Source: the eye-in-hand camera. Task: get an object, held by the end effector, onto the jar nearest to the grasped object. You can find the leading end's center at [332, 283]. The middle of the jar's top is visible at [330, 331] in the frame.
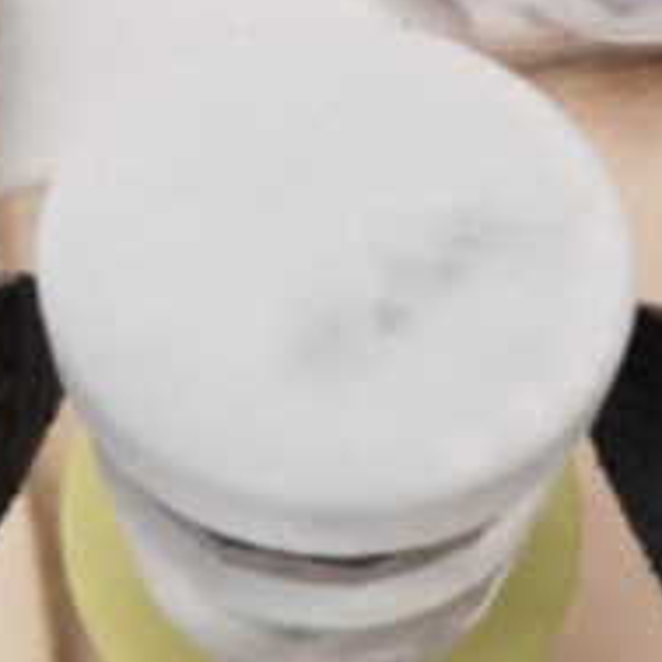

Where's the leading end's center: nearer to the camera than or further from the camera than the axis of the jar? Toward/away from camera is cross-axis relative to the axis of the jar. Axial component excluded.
Further
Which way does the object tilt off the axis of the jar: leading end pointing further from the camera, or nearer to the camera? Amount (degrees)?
6° nearer
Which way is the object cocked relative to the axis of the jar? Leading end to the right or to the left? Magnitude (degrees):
1° left
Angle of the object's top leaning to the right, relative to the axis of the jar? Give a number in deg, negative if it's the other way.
1
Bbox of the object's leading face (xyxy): [47, 79, 617, 555]
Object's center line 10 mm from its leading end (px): [337, 226]
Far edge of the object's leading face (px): [344, 79]
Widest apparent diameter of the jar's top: 472 px
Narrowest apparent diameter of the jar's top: 424 px
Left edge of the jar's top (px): [96, 315]
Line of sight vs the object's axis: 34°
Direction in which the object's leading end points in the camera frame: [-0.02, 0.61, 0.79]
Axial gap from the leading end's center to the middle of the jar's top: 10 mm
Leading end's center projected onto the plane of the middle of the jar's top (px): [329, 324]
